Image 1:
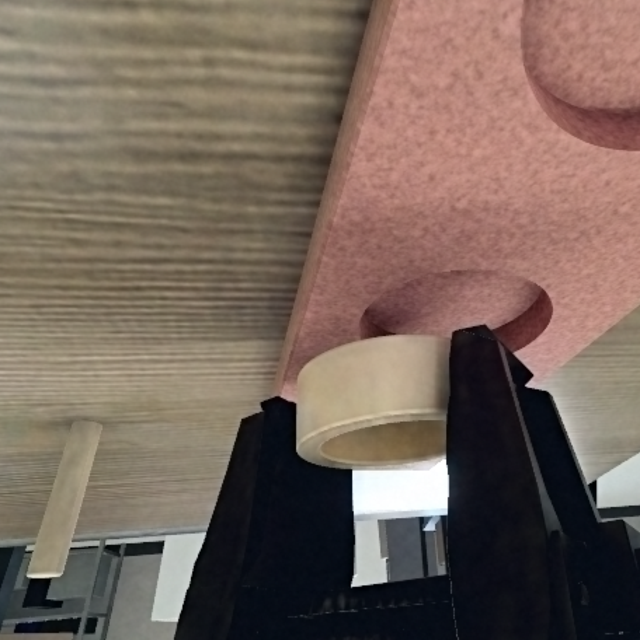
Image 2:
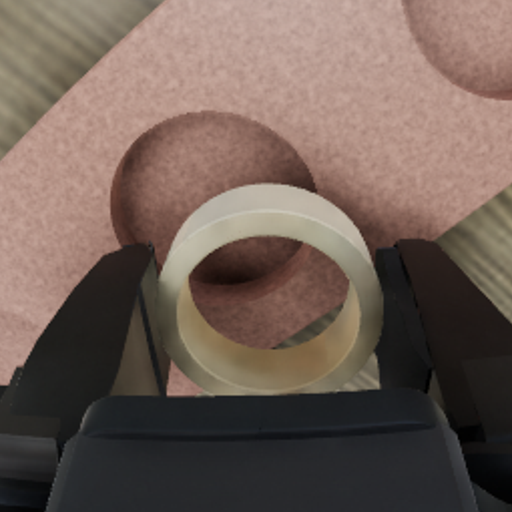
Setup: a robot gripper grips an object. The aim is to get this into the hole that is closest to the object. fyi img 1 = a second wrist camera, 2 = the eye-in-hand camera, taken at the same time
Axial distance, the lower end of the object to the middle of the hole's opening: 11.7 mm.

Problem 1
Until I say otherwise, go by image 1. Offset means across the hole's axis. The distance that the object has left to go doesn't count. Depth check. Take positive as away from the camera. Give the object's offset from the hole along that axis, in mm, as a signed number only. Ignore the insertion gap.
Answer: -2
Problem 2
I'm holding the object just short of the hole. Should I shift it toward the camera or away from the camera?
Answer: I should shift it away from the camera.
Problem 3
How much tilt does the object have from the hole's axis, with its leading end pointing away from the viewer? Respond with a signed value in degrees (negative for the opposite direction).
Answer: -3
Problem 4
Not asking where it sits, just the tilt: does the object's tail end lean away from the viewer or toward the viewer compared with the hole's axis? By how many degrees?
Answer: 3 degrees away
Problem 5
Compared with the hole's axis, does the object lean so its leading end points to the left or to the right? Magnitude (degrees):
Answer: 1 degree left
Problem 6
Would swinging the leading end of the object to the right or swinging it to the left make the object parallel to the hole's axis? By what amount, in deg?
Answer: 1 degree right
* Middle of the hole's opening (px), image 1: (455, 327)
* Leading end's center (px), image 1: (394, 375)
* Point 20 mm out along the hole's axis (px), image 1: (467, 409)
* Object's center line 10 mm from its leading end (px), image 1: (398, 420)
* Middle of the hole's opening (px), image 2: (213, 215)
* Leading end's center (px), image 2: (269, 281)
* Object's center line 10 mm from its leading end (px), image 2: (269, 306)
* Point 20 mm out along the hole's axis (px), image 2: (201, 261)
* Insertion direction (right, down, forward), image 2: [0.03, -0.38, 0.92]
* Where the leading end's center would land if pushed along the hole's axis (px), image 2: (270, 253)
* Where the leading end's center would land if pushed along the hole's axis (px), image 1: (391, 328)
